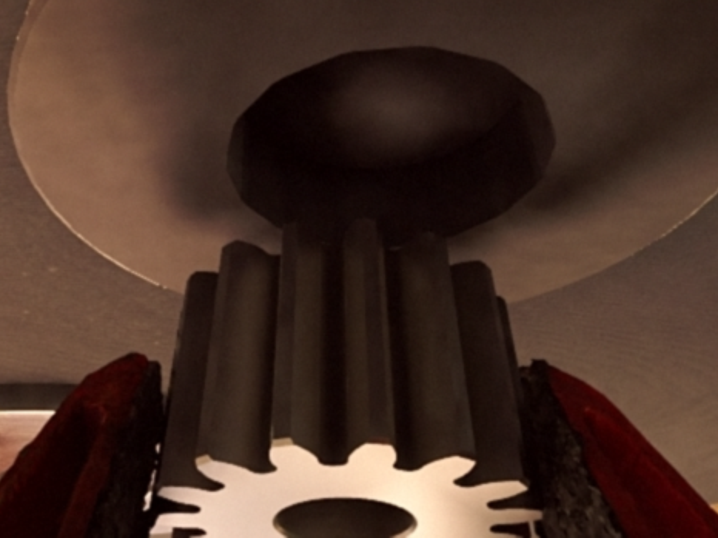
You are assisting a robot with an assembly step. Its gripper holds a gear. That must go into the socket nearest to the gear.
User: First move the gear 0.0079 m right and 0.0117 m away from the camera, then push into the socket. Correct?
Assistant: Not yet. That move goes the wrong way. Swing the gear's rear end 5 degrees away from the camera, pivoting on its leading end. Move the gear 0.0079 m right and 0.0117 m toward the camera. Then push it straight in.
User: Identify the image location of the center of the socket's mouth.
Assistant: (389, 163)
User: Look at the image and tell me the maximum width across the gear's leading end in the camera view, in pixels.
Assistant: 323 px
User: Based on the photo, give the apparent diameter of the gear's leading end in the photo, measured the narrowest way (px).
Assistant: 174 px
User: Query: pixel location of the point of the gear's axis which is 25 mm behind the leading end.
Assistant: (344, 521)
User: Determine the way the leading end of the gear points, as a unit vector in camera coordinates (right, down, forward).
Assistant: [0.02, -0.68, 0.74]
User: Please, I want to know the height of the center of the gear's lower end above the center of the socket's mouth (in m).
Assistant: 0.0157 m
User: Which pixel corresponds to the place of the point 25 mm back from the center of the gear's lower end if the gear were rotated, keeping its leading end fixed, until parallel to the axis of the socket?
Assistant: (353, 528)
